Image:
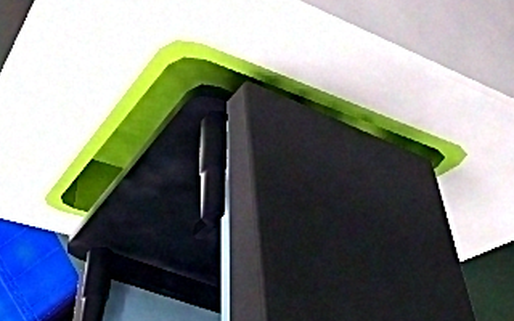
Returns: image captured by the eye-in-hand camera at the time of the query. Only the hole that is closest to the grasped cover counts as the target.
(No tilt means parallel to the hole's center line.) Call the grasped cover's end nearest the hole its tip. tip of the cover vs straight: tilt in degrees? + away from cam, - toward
+10°

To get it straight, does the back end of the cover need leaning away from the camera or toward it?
Away from the camera

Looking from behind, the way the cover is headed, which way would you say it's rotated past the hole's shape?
Clockwise.

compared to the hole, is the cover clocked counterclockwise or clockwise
clockwise

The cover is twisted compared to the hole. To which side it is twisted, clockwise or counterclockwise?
Clockwise
